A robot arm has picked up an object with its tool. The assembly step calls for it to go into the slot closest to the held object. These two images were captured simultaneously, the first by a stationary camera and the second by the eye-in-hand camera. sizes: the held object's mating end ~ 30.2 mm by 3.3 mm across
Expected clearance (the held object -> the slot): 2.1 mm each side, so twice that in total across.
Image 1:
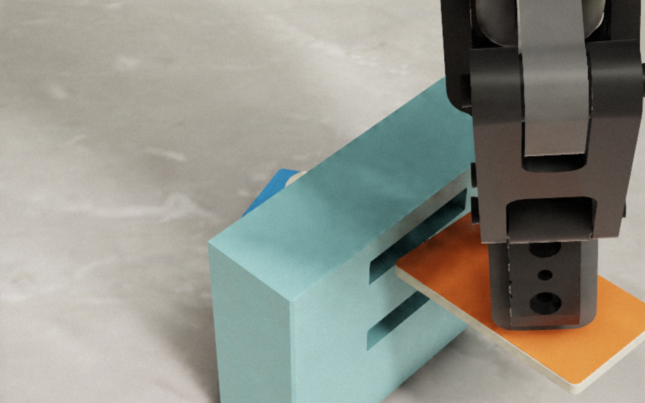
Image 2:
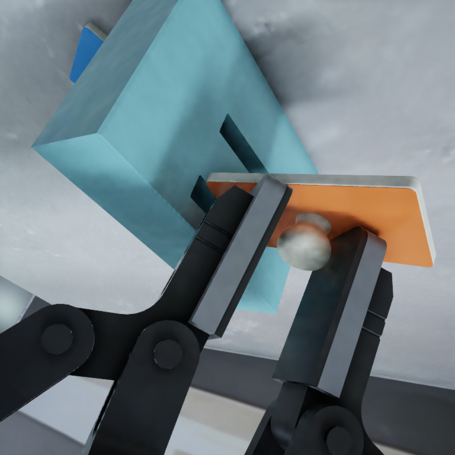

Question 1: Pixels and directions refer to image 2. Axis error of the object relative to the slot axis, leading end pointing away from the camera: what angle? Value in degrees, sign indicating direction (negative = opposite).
0
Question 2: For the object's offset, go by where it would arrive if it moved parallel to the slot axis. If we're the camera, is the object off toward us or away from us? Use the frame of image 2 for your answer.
toward us
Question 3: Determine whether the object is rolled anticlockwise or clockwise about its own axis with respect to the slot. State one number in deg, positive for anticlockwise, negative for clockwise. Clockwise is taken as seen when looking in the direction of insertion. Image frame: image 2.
-2
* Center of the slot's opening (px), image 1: (419, 235)
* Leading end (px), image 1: (437, 237)
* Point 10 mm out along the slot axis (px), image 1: (452, 256)
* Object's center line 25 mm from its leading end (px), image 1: (519, 289)
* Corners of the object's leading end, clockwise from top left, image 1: (392, 262), (481, 203), (480, 213), (392, 273)
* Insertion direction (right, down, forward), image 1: [-0.72, -0.48, 0.50]
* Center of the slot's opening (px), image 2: (226, 221)
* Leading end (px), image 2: (230, 210)
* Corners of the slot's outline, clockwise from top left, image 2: (199, 174), (256, 241), (249, 261), (189, 196)
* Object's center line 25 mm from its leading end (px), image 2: (309, 217)
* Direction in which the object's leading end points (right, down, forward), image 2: [-0.81, -0.09, 0.58]
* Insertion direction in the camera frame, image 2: [-0.81, 0.01, 0.59]
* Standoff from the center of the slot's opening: 0.29 cm
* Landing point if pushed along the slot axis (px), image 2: (222, 211)
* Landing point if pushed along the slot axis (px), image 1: (428, 231)
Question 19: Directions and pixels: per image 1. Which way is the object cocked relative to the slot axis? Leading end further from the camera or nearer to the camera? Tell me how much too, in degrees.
6° further
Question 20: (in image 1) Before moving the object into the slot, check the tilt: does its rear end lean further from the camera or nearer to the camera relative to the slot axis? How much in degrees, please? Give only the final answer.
6° nearer
